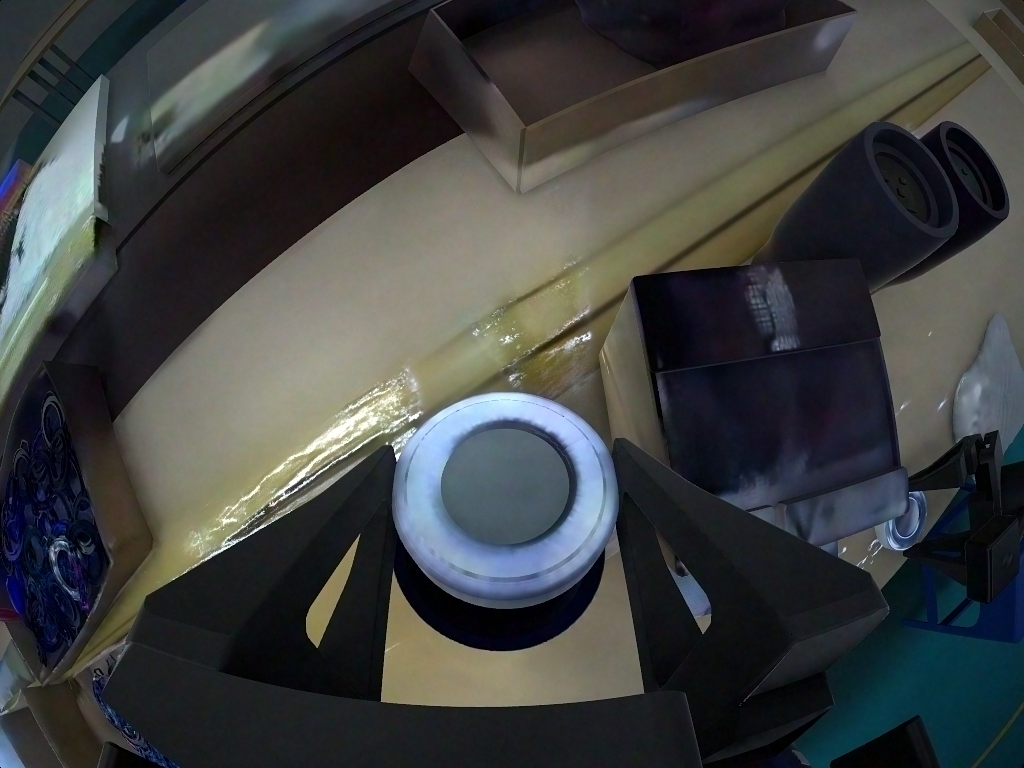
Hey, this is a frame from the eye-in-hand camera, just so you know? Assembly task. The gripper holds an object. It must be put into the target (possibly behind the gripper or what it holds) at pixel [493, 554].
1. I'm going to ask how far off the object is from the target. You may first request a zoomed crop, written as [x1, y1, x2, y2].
[200, 180, 770, 750]
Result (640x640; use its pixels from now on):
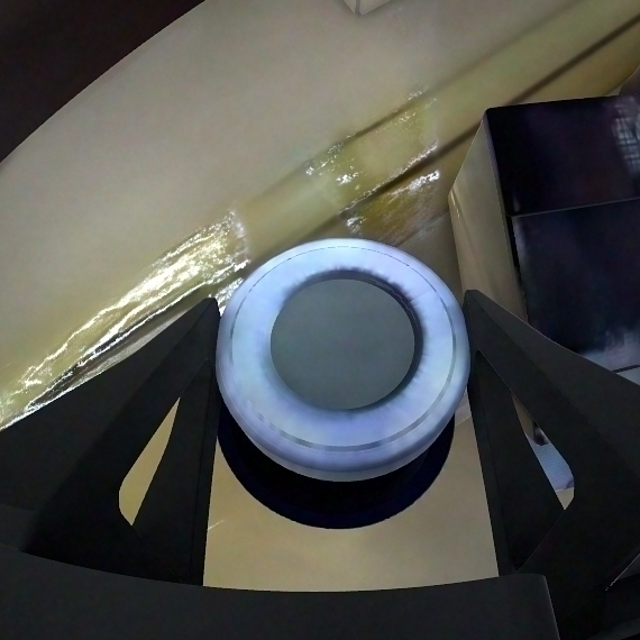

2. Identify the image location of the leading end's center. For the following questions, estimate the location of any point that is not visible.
x=342, y=364

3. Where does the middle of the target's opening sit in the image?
x=329, y=420

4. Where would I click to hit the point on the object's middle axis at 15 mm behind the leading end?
x=342, y=338

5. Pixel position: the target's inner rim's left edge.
x=230, y=414

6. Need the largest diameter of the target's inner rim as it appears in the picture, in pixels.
204 px

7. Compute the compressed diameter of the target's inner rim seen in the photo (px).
192 px

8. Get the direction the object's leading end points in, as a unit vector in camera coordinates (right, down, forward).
[0.00, 0.62, 0.79]

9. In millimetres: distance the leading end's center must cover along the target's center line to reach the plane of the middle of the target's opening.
21 mm

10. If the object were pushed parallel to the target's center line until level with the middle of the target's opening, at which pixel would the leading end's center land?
x=350, y=355

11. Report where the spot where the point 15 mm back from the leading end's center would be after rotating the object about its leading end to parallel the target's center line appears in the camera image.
x=335, y=372

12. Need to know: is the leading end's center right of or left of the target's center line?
right

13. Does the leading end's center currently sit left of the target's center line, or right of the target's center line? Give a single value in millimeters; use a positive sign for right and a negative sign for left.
6

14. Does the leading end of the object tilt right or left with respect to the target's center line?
left

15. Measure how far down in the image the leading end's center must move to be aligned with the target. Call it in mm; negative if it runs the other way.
20

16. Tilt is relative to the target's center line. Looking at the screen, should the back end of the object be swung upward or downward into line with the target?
downward

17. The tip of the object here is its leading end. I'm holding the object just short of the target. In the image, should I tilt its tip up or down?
Up

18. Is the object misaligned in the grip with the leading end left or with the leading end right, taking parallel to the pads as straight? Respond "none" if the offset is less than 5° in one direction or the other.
none
